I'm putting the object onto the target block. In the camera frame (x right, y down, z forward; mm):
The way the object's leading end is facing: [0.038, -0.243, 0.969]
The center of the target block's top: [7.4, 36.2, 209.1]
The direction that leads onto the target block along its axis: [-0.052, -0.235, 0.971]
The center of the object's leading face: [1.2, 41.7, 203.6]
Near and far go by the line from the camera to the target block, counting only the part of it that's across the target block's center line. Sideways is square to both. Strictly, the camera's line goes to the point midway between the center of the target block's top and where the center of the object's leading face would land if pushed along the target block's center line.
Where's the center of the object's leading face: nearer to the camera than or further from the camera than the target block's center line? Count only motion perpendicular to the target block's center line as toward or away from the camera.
Further
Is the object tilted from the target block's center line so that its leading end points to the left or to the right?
Right
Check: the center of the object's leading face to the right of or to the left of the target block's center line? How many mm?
7 mm left
